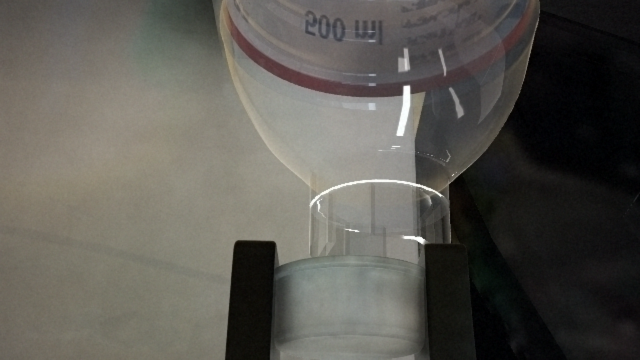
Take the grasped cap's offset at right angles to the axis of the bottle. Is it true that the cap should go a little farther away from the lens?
No
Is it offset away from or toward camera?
Away
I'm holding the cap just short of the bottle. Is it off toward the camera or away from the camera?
It's off away from the camera.
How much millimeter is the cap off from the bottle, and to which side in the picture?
5.4 mm to the left
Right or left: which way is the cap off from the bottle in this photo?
It's off to the left.
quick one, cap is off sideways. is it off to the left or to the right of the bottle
to the left
